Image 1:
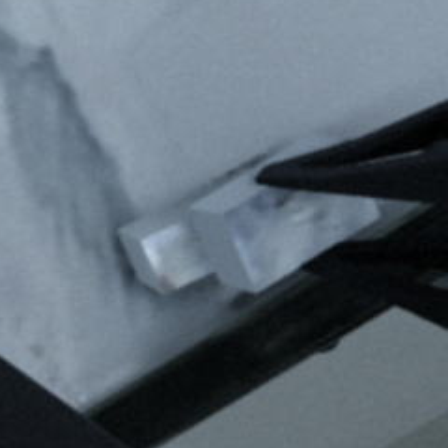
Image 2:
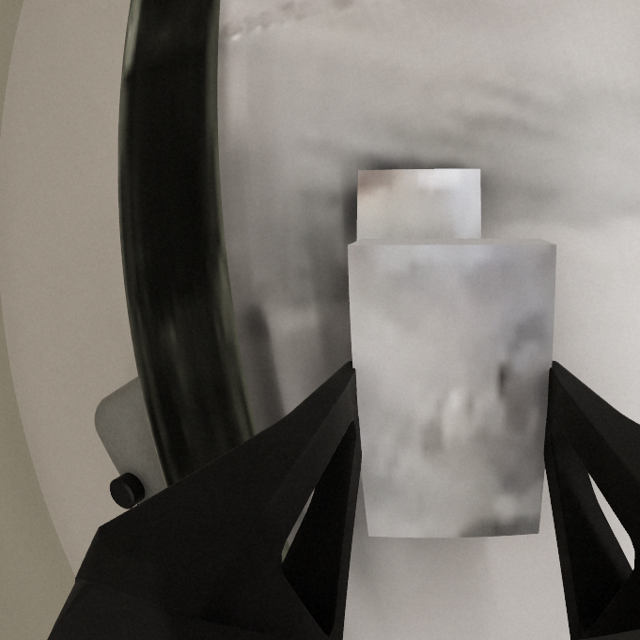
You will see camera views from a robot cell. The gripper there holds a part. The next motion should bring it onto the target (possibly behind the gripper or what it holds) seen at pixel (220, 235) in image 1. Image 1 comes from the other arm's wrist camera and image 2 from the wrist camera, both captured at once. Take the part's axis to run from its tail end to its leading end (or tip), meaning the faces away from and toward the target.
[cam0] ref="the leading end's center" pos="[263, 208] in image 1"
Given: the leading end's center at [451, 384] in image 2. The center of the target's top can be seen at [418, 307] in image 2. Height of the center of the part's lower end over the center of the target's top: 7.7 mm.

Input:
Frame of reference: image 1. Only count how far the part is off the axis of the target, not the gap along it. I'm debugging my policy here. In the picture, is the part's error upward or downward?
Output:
Upward
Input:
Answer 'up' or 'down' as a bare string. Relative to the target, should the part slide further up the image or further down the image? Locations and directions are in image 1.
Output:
down
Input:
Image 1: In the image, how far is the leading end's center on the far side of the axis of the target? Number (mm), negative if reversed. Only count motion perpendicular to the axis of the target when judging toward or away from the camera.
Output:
7.3
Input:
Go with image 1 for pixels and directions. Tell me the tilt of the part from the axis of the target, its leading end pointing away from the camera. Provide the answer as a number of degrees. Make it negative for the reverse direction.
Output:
-6
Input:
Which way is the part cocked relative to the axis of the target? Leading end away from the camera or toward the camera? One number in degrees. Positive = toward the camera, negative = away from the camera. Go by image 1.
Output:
6
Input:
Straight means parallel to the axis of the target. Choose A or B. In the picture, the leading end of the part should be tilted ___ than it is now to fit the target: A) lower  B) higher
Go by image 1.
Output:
B
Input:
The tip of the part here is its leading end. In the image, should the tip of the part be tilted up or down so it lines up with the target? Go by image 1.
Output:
up
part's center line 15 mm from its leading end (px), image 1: [297, 214]
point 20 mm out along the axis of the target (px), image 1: [256, 248]
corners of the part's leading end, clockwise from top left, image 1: [187, 207], [307, 135], [337, 210], [220, 282]
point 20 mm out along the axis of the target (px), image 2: [412, 313]
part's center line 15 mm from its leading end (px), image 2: [452, 407]
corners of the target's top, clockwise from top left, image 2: [356, 169], [481, 168], [482, 441], [359, 440]
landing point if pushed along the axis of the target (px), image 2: [451, 377]
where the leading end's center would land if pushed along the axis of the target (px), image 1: [249, 204]
